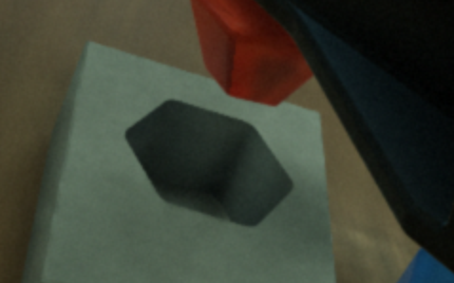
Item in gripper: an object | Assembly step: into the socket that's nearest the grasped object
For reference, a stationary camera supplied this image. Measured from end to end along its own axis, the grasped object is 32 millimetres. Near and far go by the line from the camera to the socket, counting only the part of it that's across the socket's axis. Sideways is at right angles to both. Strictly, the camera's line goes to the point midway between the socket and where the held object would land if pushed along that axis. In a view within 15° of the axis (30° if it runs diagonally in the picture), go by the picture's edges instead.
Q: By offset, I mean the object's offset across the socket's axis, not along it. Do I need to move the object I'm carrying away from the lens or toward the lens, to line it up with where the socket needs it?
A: I need to move it away from the lens.
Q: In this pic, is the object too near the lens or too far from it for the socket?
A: Too near
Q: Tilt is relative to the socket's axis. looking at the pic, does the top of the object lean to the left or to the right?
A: left
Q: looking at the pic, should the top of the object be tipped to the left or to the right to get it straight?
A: right
